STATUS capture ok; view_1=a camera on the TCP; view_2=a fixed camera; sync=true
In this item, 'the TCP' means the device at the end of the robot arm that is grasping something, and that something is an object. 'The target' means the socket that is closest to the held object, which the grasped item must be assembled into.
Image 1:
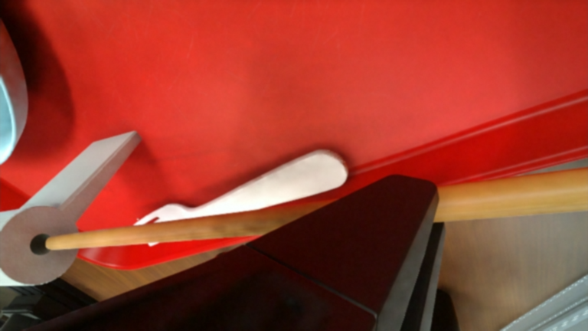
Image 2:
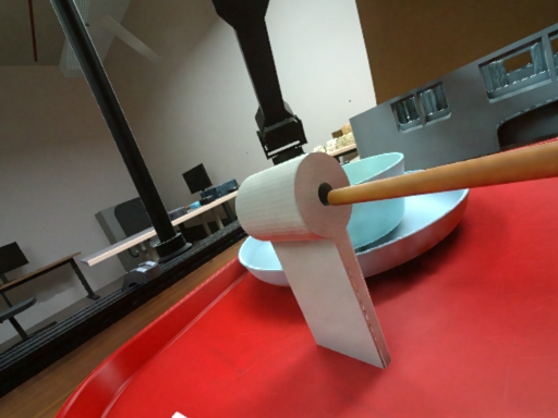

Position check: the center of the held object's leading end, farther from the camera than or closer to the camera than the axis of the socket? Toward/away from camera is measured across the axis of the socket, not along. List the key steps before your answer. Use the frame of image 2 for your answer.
Image 2: leading end at x=331, y=198, socket at x=326, y=194
Image 1: leading end at x=51, y=243, socket at x=41, y=244
Let g be the gap along the axis, d the offset away from image 2's camera, and s the offset downward in image 2
s ≈ 1.7 mm
In image 2 it looks 1.2 mm out along the axis: 0.77 g + 0.64 d - 0.01 s = 1.2
In image 1 it looks 2.9 mm out along the axis: 0.47 g - 0.51 d + 0.72 s = 2.9
Solving: g = 2.4 mm, d = -1.0 mm
So: closer
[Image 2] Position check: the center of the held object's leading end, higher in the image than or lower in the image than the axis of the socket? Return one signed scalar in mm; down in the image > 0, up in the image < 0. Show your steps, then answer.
Leading end at x=331, y=198, socket at x=326, y=194
Gap along the axis ≈ 2.4 mm
Pushed straight in, it lands at x=325, y=199
Its miss has a component of 5.3 px down in the image
Scale that way ≈ 3.05 px/mm
Offset = 5.3 / 3.05 = 1.7 mm
So: 1.7
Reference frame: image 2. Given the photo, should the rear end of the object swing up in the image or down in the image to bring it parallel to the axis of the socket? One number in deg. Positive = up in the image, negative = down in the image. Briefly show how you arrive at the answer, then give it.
Leading end at x=331, y=198
30 mm back along its center line: x=432, y=181
If it were straight, that would be at x=432, y=179
The difference has a component of 1.5 px down in the image
At about 4.31 px/mm, that's 1.5 / 4.31 = 0.3 mm
Its rear end leans asin(0.3 / 30) = 1° that way, so its leading end points up in the image
So: 1
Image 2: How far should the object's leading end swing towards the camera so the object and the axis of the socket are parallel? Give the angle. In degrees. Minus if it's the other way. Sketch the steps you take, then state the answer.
If it were straight, the object would be seen about 51° from end-on
It's seen about 51° from end-on
Its rear end leans 51 - 51 = 0°
So: 0
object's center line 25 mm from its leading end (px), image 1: x=94, y=238
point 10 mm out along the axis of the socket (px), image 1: x=57, y=243
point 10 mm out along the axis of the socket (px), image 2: x=351, y=188
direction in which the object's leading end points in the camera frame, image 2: [-0.63, 0.11, 0.77]
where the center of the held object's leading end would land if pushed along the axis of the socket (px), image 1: x=47, y=243
